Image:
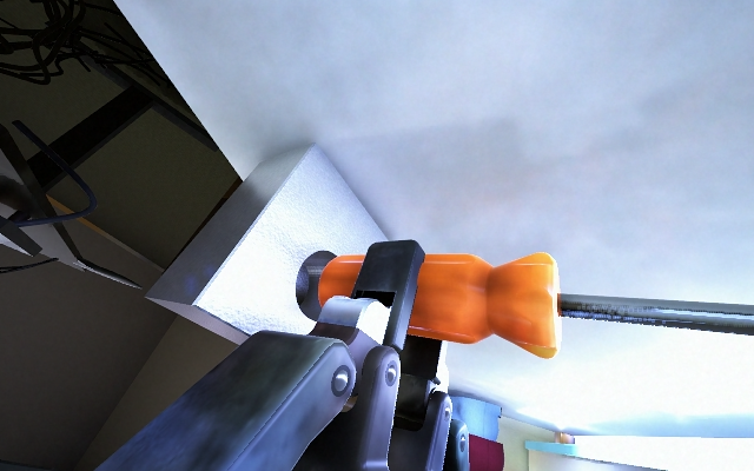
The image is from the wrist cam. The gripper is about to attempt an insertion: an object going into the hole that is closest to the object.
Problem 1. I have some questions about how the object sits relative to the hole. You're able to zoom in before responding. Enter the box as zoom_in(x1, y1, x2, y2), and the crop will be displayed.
zoom_in(230, 80, 610, 460)
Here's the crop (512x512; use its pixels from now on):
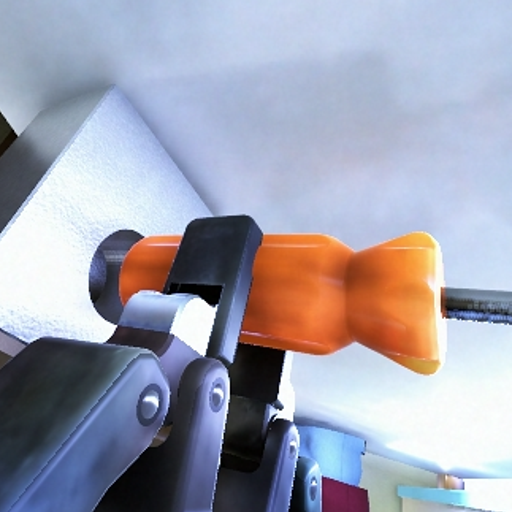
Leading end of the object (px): (145, 279)
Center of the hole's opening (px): (126, 276)
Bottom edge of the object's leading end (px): (141, 320)
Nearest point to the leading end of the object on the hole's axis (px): (132, 276)
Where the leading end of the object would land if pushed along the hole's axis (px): (139, 278)
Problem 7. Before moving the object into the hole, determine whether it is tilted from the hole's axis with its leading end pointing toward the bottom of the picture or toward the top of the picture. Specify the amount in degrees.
Up, 1 degree
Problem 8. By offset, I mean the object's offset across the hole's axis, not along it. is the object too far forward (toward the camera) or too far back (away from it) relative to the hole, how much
too far back, 6 mm
